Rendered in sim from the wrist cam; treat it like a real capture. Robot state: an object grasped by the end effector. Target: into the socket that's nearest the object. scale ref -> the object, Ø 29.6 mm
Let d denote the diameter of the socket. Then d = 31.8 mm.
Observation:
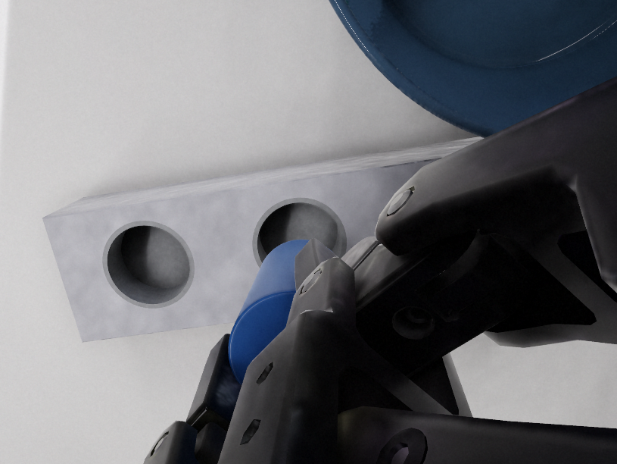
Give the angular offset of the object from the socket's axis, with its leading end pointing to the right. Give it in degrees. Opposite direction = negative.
3
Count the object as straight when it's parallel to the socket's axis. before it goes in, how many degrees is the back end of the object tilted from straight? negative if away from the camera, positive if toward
+5°
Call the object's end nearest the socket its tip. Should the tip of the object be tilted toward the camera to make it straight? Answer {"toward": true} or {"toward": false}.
{"toward": true}
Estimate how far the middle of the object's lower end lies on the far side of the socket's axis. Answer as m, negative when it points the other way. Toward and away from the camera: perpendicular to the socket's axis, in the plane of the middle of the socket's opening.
0.0069
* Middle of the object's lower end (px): (301, 282)
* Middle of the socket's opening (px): (299, 244)
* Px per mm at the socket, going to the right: 2.7
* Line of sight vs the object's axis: 16°
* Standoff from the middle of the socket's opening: 0.0217 m
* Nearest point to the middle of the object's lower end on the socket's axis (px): (301, 262)
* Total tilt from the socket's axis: 6°
